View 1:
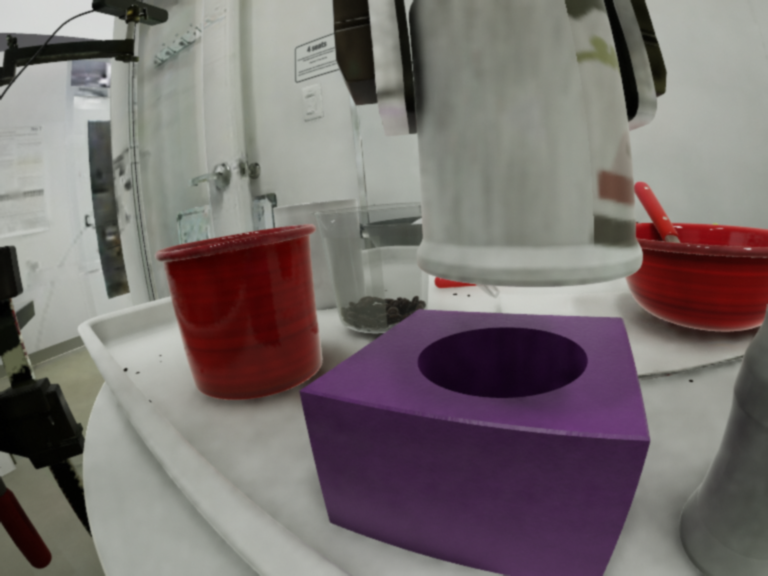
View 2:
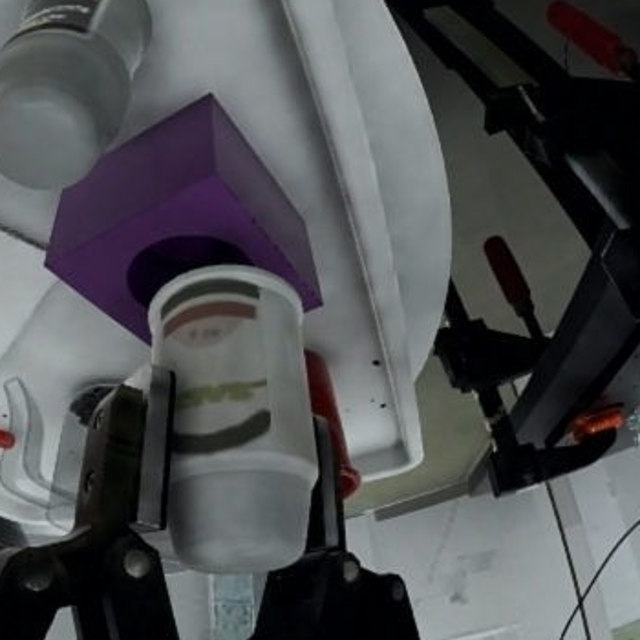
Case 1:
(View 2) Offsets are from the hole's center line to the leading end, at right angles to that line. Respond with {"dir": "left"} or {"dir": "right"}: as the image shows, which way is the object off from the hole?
{"dir": "right"}

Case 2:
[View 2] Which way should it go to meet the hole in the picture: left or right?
Left

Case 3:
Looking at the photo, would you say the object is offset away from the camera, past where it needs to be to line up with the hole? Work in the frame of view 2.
No

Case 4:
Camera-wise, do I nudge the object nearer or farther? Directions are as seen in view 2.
farther
